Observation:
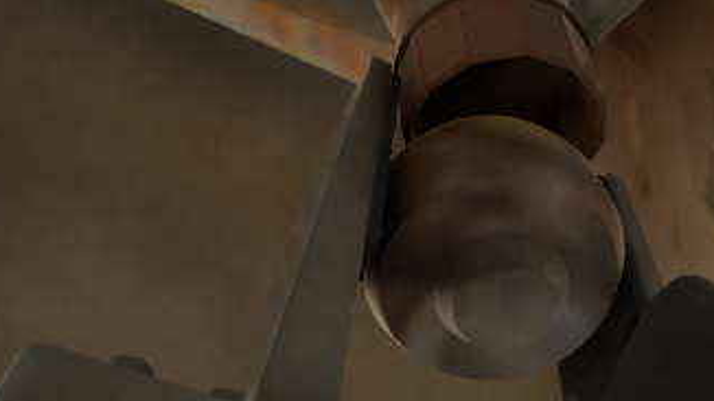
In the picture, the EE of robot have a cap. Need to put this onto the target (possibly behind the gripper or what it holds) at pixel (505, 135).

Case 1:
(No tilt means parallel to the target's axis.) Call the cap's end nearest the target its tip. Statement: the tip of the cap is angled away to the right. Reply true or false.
false

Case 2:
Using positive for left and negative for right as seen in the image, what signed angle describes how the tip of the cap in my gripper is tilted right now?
2.7°

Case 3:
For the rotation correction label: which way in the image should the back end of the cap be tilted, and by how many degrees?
Left, 2.7°

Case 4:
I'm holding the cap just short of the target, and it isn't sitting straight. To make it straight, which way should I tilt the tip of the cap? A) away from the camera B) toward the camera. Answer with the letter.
B

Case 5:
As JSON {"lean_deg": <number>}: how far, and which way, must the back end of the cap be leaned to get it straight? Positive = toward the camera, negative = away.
{"lean_deg": -18.6}

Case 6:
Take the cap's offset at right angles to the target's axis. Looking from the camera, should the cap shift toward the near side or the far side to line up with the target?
Near side

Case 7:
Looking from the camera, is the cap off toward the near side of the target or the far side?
Far side

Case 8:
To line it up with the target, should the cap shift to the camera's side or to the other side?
the camera's side

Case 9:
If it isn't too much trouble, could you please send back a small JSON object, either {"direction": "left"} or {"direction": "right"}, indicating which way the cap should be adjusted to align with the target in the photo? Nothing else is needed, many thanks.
{"direction": "right"}

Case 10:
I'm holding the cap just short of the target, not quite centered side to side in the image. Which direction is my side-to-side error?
Leftward.
